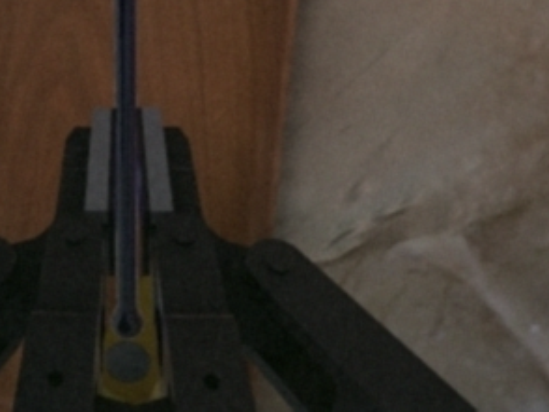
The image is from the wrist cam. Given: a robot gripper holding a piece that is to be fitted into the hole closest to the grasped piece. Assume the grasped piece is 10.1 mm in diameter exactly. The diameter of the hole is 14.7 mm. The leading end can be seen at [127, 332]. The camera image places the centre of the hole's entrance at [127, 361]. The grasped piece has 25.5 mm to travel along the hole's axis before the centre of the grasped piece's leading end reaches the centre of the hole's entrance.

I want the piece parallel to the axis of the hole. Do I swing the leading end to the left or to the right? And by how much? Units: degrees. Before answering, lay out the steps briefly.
Leading end at [127, 332]
50 mm back along its center line: [126, 185]
If it were straight, that would be at [133, 186]
The difference has a component of 6.8 px to the left
At about 3.5 px/mm, that's 6.8 / 3.5 = 1.9 mm
Its back end leans asin(1.9 / 50) = 2° that way, so its leading end points to the right
Answer: 2° left

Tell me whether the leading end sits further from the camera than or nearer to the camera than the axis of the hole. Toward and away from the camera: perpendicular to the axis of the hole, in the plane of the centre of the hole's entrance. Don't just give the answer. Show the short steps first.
Leading end at [127, 332], hole at [127, 361]
Gap along the axis ≈ 25.5 mm
Pushed straight in, it lands at [124, 399]
Its miss has a component of 38.6 px nearer to the camera
Scale that way ≈ 2.83 px/mm
Offset = 38.6 / 2.83 = 13.6 mm
Answer: nearer
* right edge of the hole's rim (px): [149, 363]
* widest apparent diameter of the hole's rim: 44 px
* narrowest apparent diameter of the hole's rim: 38 px
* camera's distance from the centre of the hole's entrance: 23.5 cm
